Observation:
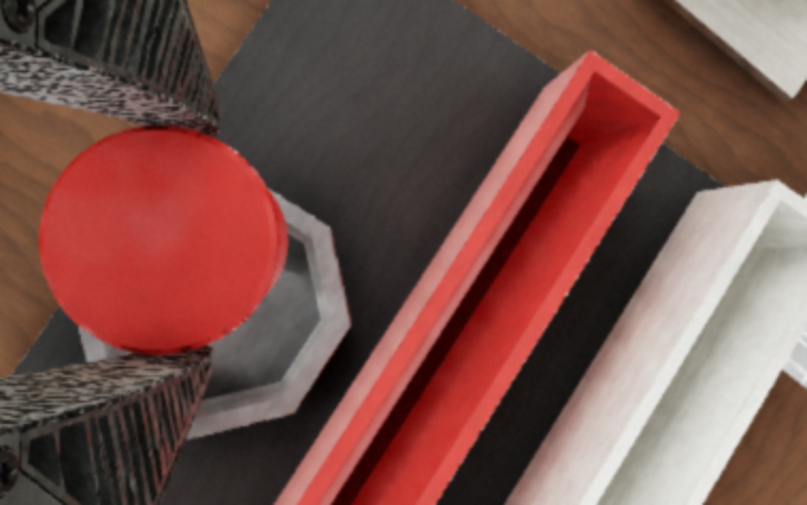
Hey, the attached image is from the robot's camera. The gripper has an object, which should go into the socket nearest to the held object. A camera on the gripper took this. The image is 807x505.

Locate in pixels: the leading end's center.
[207, 240]
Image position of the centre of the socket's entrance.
[213, 303]
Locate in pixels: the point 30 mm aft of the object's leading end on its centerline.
[164, 240]
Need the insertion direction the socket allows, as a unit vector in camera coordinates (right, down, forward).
[-0.22, 0.01, 0.97]
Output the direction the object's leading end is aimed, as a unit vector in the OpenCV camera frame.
[-0.10, 0.01, 0.99]
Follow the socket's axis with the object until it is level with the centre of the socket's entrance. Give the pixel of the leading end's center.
[214, 241]
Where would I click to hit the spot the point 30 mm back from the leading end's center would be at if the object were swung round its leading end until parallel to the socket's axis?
[185, 240]
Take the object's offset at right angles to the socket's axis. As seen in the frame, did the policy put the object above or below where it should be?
Above
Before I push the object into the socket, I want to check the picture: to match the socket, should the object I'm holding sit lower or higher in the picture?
lower
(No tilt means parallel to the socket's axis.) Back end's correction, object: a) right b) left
a
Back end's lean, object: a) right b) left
b
